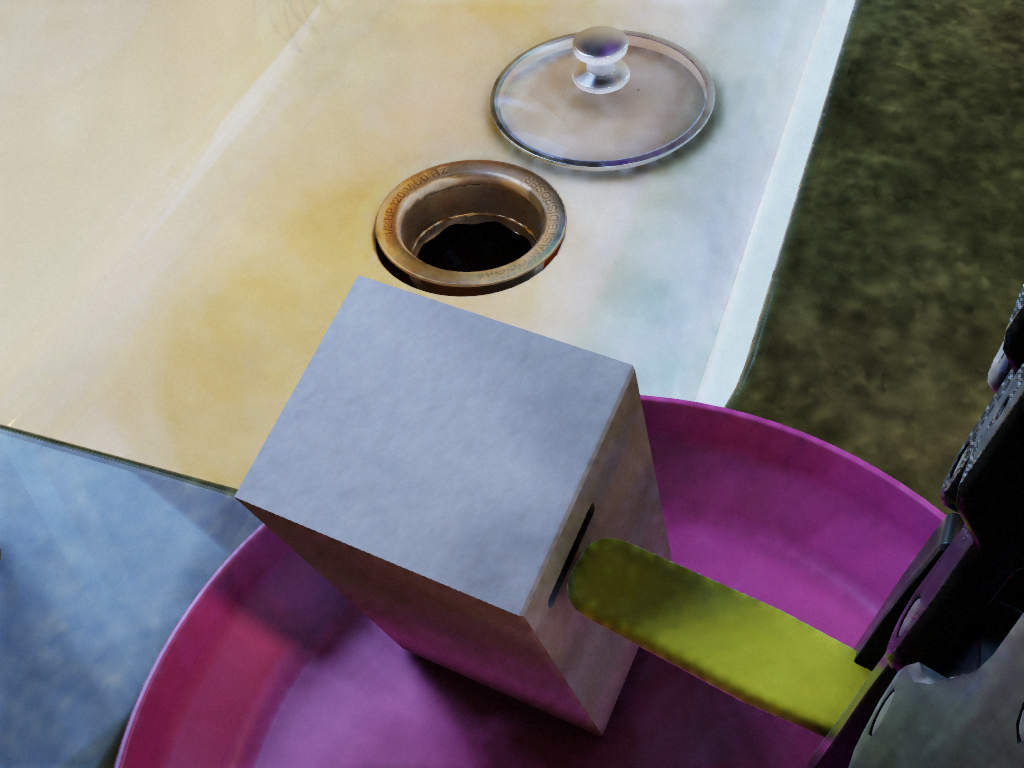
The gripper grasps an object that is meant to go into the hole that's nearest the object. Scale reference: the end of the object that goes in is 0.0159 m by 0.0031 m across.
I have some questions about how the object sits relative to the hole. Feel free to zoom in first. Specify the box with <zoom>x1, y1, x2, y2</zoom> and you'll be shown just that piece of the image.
<zoom>480, 298, 950, 768</zoom>
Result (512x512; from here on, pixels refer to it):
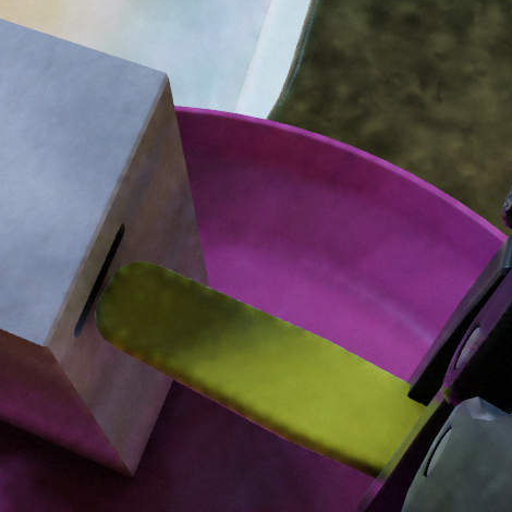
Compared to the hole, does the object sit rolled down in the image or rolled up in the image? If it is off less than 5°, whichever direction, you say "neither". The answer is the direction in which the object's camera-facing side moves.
up
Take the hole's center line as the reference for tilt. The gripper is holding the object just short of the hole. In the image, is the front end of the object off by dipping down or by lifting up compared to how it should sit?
up
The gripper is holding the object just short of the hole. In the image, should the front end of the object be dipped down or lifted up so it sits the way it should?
down
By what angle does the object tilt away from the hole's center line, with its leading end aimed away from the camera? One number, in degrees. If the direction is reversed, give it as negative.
-4.7
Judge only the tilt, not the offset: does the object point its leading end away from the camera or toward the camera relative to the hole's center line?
toward
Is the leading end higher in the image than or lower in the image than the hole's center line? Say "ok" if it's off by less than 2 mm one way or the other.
ok
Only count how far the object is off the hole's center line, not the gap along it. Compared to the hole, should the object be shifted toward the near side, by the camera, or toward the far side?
Toward the near side, 1.5 mm.
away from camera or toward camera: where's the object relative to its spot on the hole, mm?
away from camera, 1.5 mm
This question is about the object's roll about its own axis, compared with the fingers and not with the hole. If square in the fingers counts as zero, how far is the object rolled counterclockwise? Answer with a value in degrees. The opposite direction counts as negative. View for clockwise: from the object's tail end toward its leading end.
1.2
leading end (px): (105, 289)
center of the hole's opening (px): (99, 279)
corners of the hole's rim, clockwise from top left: (122, 220), (125, 229), (76, 340), (72, 332)
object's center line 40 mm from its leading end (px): (387, 429)
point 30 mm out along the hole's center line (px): (316, 364)
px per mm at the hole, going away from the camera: 1.8
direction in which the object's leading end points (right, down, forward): [-0.88, -0.40, 0.26]
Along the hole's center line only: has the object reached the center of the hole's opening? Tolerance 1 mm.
yes
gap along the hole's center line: 0.8 mm
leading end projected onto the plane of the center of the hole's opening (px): (100, 287)
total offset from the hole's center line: 1.7 mm
